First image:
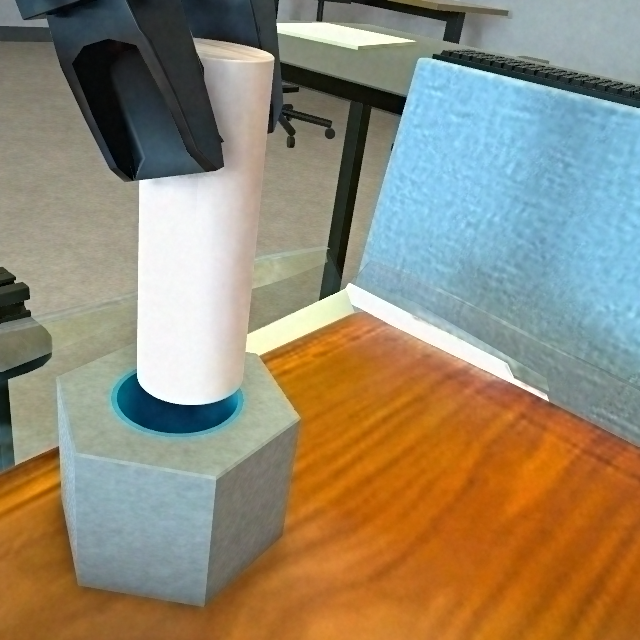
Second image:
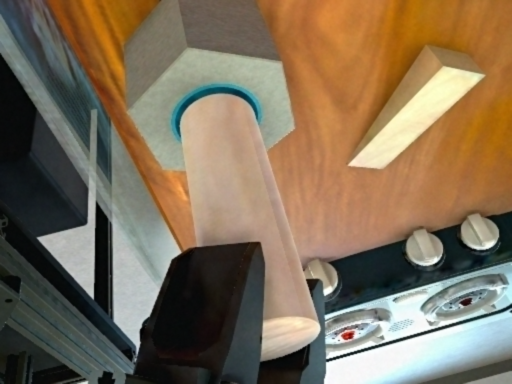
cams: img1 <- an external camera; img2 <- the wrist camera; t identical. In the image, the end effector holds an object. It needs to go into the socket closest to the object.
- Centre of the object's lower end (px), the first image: (190, 375)
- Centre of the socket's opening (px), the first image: (178, 396)
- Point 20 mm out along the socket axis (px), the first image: (182, 336)
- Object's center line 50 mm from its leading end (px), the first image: (200, 209)
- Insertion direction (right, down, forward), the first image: [-0.14, 0.87, 0.47]
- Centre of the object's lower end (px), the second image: (217, 123)
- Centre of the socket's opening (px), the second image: (217, 121)
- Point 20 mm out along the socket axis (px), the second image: (225, 156)
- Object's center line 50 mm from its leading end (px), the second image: (241, 227)
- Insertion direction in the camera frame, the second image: [-0.21, -0.76, 0.61]
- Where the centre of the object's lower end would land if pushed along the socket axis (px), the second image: (215, 114)
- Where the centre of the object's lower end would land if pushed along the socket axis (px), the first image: (189, 391)
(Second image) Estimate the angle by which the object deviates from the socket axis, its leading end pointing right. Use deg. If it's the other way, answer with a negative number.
+0.3
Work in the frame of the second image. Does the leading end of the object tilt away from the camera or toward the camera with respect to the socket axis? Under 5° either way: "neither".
neither
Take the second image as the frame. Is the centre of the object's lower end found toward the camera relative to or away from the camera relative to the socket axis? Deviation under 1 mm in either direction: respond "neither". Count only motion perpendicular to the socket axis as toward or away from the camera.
Toward
